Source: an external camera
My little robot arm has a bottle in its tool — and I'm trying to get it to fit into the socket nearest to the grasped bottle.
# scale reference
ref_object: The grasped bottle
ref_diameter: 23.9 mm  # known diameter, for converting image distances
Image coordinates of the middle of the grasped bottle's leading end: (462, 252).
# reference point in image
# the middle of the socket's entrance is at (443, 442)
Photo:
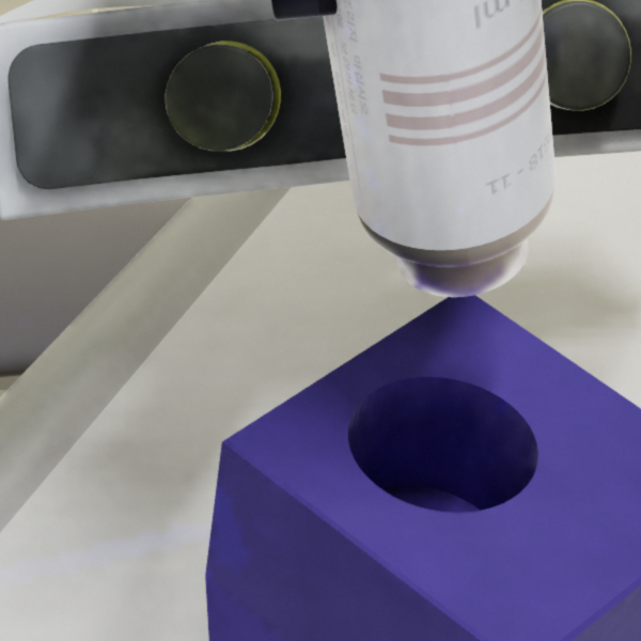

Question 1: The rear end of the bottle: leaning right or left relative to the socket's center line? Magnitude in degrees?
left, 14 degrees

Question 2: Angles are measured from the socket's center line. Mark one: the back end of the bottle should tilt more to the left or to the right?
right

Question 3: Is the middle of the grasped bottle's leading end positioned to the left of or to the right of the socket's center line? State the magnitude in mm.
left, 2.7 mm

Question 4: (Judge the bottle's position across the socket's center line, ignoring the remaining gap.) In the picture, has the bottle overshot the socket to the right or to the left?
It has overshot to the left.

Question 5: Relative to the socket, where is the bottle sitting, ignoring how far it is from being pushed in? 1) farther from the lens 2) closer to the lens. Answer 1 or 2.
1

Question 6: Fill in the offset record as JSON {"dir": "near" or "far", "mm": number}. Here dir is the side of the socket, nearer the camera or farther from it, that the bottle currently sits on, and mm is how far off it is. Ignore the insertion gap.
{"dir": "far", "mm": 3.6}

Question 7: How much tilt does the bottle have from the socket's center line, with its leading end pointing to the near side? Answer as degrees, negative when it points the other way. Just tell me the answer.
-4

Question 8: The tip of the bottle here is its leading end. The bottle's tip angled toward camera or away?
away

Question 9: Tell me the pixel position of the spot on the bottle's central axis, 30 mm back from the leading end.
(436, 50)

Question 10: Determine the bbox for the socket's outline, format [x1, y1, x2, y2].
[348, 376, 537, 512]

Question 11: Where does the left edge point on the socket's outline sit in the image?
(349, 422)

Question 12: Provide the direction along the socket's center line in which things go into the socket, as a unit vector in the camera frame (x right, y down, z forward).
[-0.10, 0.69, 0.72]

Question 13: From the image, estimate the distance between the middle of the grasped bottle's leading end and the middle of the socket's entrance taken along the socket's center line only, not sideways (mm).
28.3 mm

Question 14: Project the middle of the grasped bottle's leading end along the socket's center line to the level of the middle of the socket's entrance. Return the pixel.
(426, 419)

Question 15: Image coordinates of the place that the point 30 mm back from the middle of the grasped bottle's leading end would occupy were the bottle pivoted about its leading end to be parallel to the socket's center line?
(505, 46)

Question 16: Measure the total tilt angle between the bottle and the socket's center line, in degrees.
15 degrees
